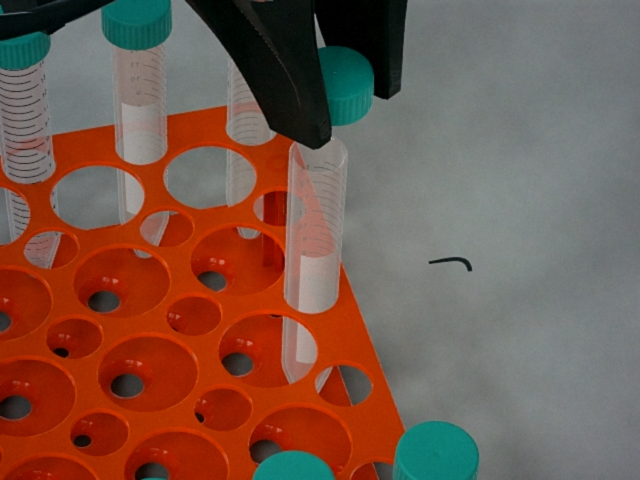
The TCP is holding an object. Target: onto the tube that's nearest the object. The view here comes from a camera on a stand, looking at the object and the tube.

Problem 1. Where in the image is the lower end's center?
(334, 98)
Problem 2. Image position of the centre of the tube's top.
(318, 153)
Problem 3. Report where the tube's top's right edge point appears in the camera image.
(348, 155)
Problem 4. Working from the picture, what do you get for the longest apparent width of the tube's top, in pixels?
59
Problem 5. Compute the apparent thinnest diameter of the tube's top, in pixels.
42
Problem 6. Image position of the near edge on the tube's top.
(317, 175)
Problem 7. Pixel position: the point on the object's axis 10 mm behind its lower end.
(335, 73)
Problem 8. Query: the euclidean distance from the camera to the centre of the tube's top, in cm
61.1 cm
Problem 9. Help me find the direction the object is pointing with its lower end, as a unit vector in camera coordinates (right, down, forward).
[-0.03, 0.66, 0.76]
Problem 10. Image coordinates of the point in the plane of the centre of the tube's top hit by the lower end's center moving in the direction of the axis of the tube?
(331, 152)
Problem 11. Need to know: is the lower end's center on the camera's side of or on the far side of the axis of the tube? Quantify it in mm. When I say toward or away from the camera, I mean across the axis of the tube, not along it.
0.9 mm to the far side
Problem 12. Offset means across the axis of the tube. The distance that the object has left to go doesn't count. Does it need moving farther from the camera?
No.
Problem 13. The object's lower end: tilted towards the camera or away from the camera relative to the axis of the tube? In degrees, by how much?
1 degree away
